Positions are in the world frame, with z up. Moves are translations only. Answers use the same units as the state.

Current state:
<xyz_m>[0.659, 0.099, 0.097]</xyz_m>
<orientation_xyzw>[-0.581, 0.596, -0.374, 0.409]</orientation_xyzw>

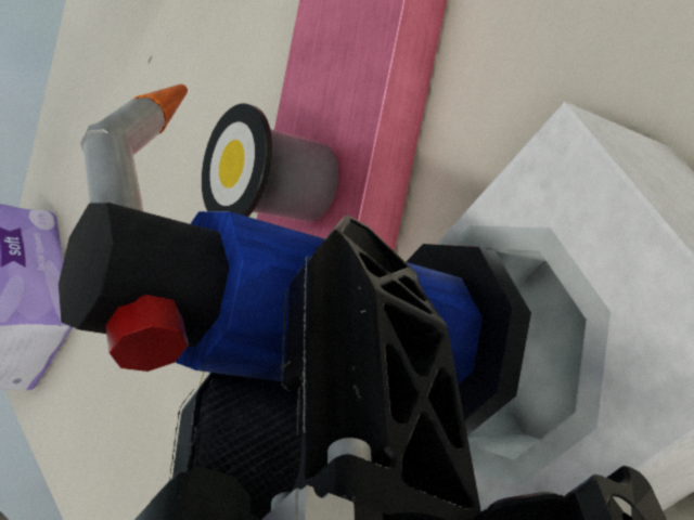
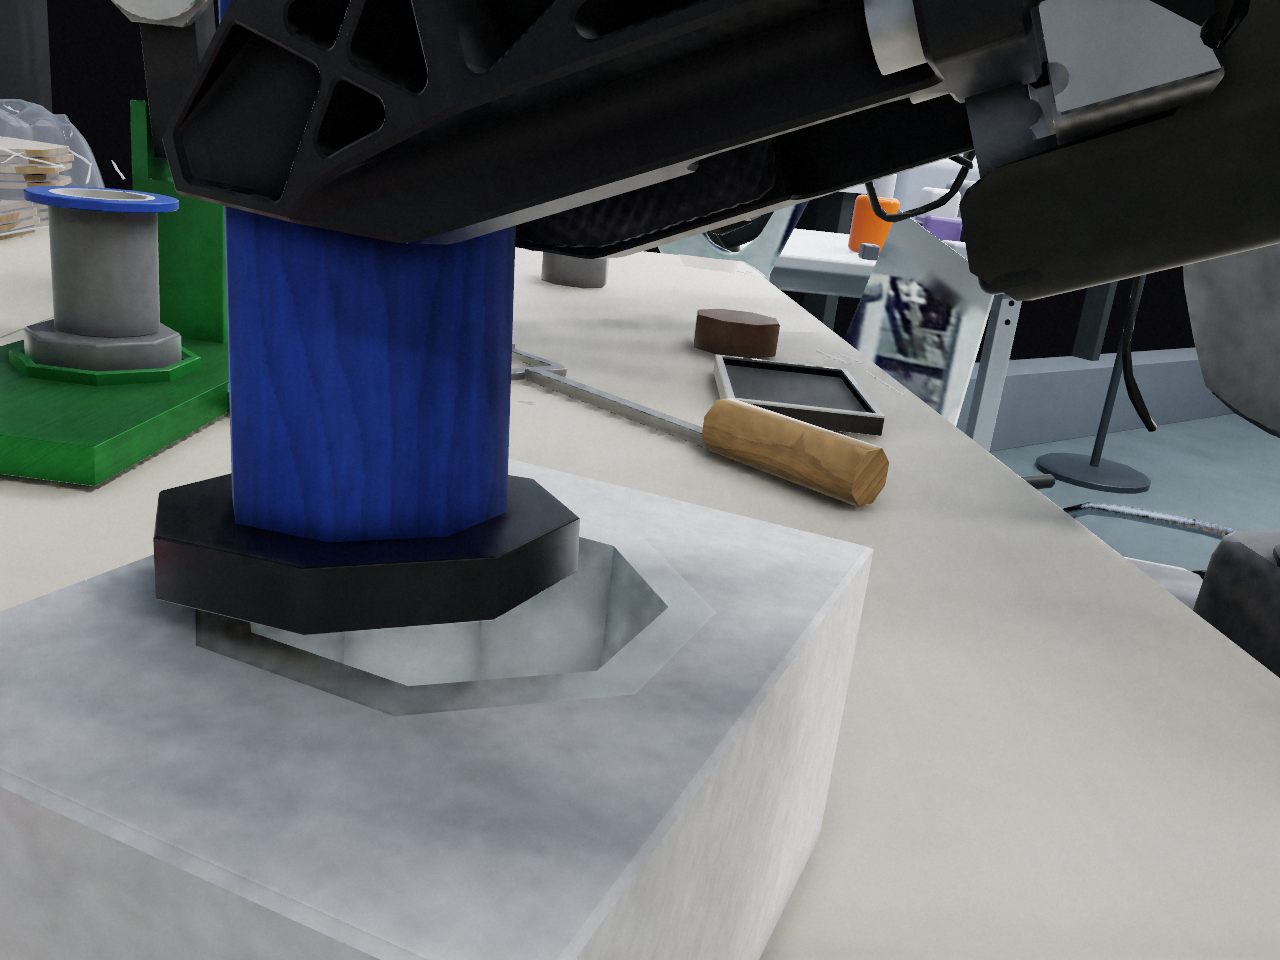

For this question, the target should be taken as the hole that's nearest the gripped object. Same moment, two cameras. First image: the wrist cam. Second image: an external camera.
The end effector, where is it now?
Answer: [0.659, 0.099, 0.097]

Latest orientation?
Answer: [-0.581, 0.596, -0.374, 0.409]

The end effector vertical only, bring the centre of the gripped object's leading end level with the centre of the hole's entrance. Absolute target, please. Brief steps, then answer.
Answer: Now at [0.659, 0.099, 0.097]
Move by [0.000, 0.000, -0.003]
x: 0.659 + 0.000 = 0.659
y: 0.099 + 0.000 = 0.099
z: 0.097 - 0.003 = 0.094
Final answer: [0.659, 0.099, 0.094]
